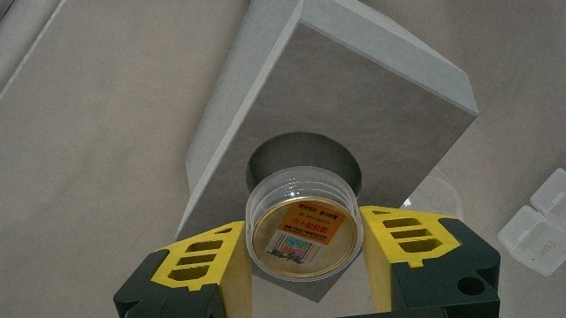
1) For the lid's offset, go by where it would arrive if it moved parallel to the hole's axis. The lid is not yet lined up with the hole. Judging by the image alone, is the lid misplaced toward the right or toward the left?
Toward the right
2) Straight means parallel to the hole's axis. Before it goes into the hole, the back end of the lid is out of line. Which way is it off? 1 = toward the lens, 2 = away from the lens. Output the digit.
1
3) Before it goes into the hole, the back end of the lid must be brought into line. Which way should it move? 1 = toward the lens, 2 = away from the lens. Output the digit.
2
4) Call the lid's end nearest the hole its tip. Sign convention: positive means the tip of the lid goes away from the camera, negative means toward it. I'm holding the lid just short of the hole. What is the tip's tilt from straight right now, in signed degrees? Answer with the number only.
3
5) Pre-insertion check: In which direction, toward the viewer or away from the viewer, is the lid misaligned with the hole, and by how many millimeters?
Away from the viewer, 2.5 mm
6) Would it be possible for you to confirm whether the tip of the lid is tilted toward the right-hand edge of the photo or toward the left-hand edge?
It is tilted toward the left-hand edge.
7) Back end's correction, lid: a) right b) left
b
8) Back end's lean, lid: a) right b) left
a
